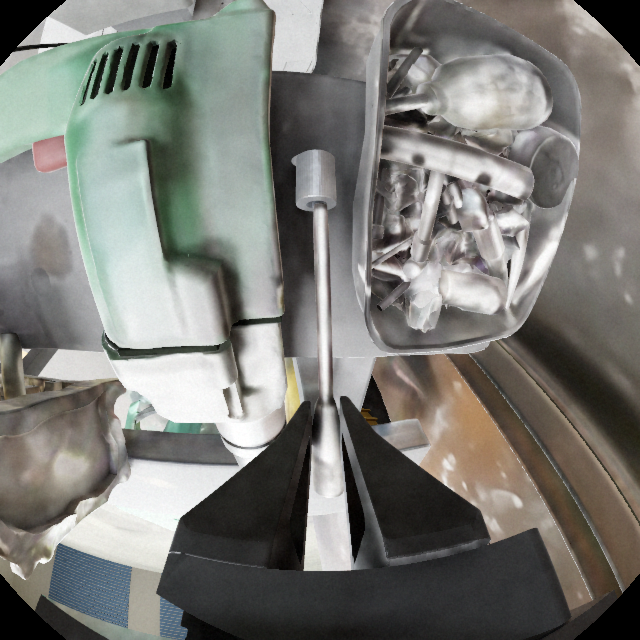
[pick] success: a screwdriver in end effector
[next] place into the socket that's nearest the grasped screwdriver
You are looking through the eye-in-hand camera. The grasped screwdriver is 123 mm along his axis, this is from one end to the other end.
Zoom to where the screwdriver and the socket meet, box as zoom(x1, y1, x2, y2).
zoom(270, 180, 370, 280)
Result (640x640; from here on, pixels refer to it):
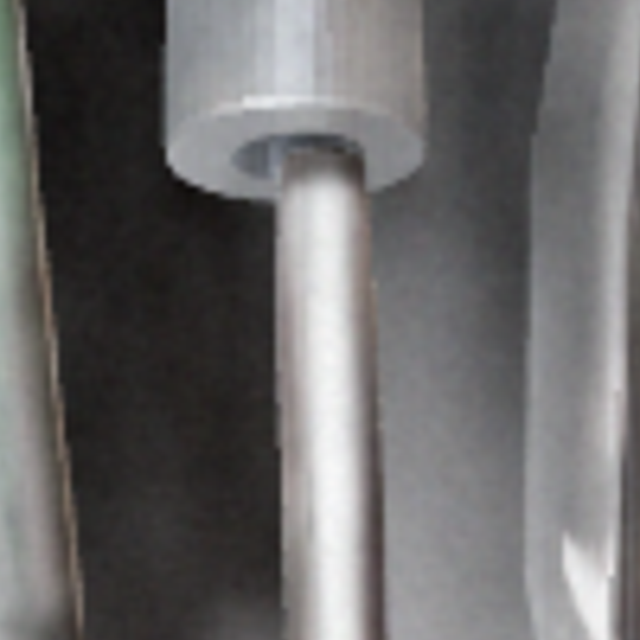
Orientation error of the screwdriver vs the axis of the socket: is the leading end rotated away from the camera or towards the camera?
towards
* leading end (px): [322, 153]
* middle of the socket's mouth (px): [296, 156]
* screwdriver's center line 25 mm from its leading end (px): [333, 580]
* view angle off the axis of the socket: 67°
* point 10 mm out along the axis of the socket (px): [299, 314]
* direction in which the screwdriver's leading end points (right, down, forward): [-0.03, -0.99, -0.15]
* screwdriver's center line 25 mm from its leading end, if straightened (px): [332, 574]
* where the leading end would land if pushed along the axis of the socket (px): [321, 143]
